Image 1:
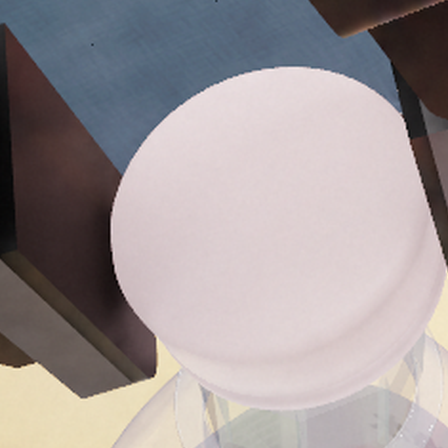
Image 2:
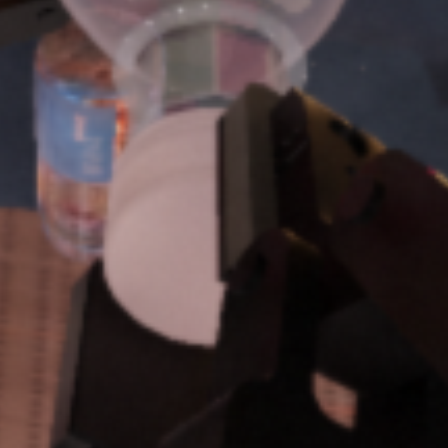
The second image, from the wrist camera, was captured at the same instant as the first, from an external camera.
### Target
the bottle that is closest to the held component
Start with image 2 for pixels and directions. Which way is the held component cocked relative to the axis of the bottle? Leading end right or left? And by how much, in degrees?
Right, 1°
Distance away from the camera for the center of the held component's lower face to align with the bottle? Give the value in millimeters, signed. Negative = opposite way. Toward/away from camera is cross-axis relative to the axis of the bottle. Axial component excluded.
+0.2
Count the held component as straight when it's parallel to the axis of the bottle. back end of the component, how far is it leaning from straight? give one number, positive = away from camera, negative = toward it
-16°
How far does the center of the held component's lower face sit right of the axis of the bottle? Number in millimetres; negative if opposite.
+0.3
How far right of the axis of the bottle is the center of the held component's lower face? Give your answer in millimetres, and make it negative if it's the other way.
+0.3
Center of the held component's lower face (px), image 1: [303, 263]
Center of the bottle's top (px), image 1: [308, 314]
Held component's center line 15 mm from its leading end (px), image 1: [272, 208]
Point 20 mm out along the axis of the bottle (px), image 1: [304, 207]
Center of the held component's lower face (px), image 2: [215, 195]
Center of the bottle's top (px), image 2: [212, 145]
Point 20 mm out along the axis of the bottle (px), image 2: [214, 252]
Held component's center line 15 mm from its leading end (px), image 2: [214, 259]
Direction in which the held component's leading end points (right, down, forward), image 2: [0.04, -0.58, 0.81]
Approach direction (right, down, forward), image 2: [0.00, -0.79, 0.61]
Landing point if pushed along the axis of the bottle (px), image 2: [214, 145]
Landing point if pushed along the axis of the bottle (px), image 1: [305, 313]
